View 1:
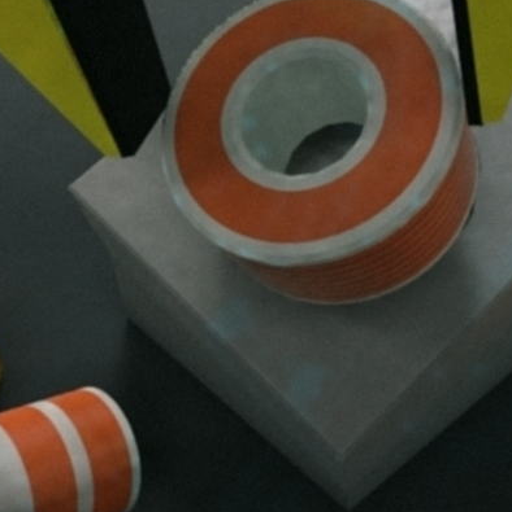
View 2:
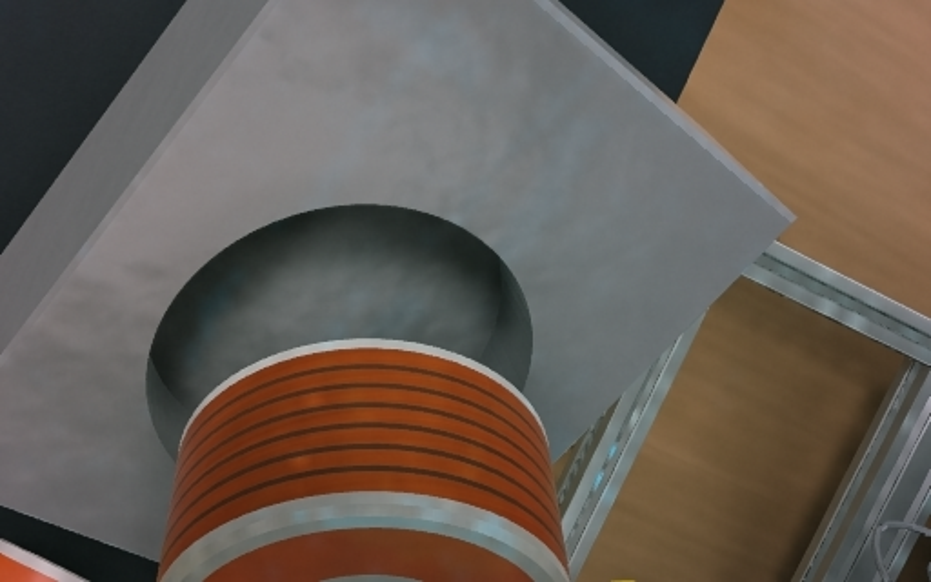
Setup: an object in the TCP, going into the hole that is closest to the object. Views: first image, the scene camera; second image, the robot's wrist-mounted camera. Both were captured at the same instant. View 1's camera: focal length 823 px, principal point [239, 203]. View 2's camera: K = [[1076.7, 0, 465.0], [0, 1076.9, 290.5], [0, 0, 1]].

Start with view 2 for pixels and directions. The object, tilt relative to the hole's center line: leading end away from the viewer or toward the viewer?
toward
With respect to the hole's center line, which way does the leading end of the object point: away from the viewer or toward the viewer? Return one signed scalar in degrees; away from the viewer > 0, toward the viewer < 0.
-6
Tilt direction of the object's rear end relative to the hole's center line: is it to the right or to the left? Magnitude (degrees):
12 degrees left
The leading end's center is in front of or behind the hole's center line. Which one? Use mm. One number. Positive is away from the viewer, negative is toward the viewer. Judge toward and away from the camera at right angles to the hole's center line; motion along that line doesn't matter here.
+7.1
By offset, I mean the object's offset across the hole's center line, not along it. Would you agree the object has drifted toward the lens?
No
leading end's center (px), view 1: [340, 175]
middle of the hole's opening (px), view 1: [342, 166]
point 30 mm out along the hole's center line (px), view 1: [333, 61]
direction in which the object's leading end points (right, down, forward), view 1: [0.35, 0.36, 0.87]
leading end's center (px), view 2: [366, 466]
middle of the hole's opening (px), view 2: [347, 376]
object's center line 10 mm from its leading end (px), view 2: [366, 535]
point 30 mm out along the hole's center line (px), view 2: [398, 554]
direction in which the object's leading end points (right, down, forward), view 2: [-0.07, -0.66, 0.75]
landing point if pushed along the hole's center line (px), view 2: [353, 419]
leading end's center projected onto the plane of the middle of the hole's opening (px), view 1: [342, 201]
